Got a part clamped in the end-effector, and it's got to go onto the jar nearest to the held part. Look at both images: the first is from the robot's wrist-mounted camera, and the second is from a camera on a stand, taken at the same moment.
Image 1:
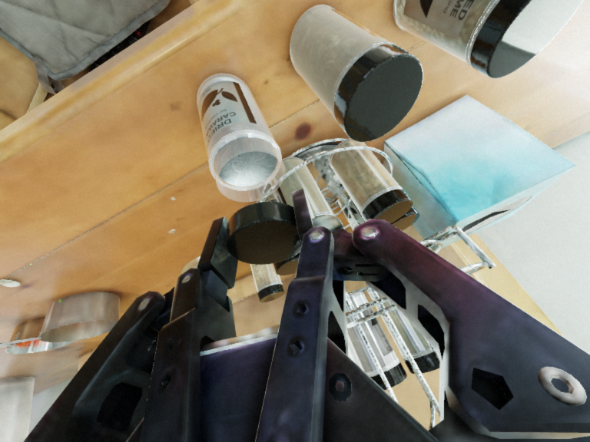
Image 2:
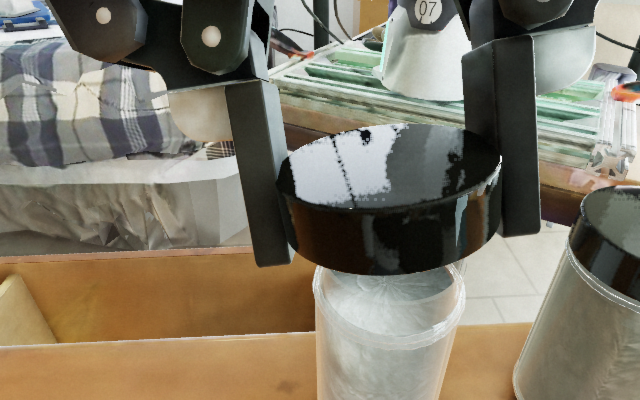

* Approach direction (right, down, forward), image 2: [0.01, 0.82, 0.57]

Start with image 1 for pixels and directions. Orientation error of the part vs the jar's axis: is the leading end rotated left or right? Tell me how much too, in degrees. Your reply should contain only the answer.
Right, 9°

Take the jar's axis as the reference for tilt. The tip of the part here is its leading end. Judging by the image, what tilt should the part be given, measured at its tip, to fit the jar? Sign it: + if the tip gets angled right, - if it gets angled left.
-9°
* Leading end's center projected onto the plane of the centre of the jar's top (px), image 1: (256, 197)

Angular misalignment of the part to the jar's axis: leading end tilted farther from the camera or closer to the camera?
Farther
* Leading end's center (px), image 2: (387, 212)
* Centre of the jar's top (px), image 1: (252, 179)
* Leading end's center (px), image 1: (266, 227)
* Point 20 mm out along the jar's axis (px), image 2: (398, 187)
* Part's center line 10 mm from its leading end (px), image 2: (383, 169)
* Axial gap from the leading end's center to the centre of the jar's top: 24.2 mm

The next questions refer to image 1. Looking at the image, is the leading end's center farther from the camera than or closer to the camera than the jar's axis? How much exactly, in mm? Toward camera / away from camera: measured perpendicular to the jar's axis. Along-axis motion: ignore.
Farther, 16.7 mm

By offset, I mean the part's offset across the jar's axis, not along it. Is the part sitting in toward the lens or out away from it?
out
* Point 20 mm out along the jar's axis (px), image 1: (261, 204)
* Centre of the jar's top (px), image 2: (391, 248)
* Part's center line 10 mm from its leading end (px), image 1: (268, 241)
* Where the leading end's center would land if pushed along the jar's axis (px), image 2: (379, 292)
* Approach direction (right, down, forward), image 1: [-0.34, -0.79, 0.51]
